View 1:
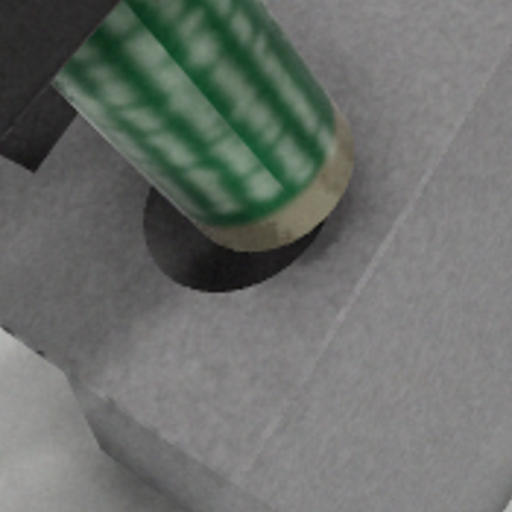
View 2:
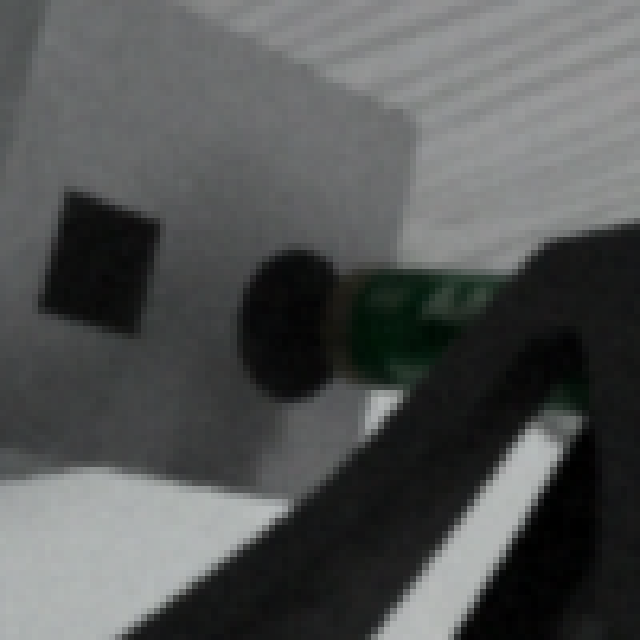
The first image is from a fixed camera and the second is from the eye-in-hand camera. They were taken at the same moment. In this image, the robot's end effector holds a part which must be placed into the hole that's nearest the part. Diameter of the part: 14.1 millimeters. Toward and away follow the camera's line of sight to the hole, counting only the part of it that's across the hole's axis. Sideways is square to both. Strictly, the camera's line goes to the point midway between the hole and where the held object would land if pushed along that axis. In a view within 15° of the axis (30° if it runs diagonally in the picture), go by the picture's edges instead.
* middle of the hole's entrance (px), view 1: (236, 196)
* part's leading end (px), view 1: (274, 175)
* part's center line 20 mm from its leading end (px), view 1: (143, 21)
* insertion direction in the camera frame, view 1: [0.35, 0.55, 0.76]
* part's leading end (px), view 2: (362, 325)
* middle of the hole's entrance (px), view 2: (296, 325)
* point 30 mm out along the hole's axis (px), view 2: (509, 340)
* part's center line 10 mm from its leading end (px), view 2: (427, 332)
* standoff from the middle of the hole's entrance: 5 mm
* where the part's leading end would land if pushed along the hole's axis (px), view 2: (332, 323)
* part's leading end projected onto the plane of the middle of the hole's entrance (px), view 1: (296, 204)
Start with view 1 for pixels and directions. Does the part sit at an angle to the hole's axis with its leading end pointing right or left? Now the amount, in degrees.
right, 2.2°
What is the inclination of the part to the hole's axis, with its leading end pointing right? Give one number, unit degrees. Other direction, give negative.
2.2
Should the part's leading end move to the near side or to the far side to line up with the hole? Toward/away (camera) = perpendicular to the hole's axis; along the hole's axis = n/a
far side
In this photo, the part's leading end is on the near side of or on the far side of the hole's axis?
near side
